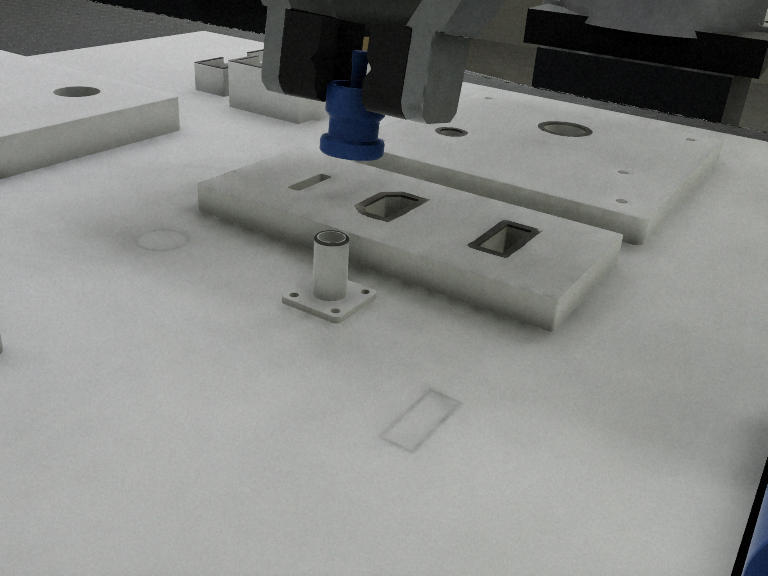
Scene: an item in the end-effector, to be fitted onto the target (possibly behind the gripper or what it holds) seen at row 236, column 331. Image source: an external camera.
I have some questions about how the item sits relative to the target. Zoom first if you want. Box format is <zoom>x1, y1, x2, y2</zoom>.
<zoom>150, 0, 480, 330</zoom>
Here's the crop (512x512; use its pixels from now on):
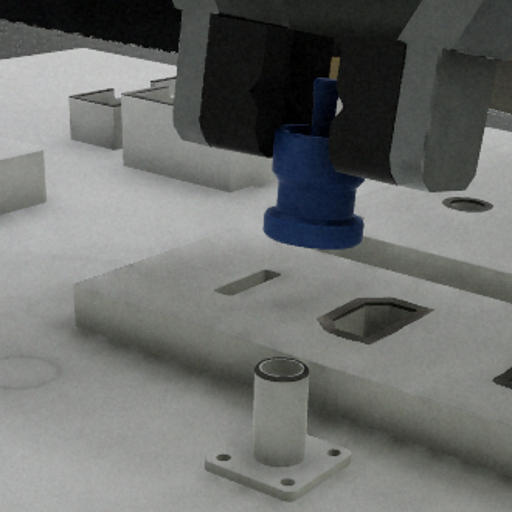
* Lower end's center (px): (312, 237)
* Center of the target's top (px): (281, 367)
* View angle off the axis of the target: 66°
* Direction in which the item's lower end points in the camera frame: [-0.11, 0.92, 0.37]
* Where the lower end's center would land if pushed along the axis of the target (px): (306, 365)
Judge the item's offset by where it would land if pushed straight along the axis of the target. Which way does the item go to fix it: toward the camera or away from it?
Toward the camera, 1.2 mm.
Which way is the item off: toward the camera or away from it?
Away from the camera, 1.2 mm.
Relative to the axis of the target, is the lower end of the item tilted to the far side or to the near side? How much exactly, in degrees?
Near side, 5°
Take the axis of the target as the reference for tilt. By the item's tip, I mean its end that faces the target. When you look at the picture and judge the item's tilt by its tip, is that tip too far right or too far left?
The tip is too far left.
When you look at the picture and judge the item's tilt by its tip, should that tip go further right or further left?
The tip should go further right.
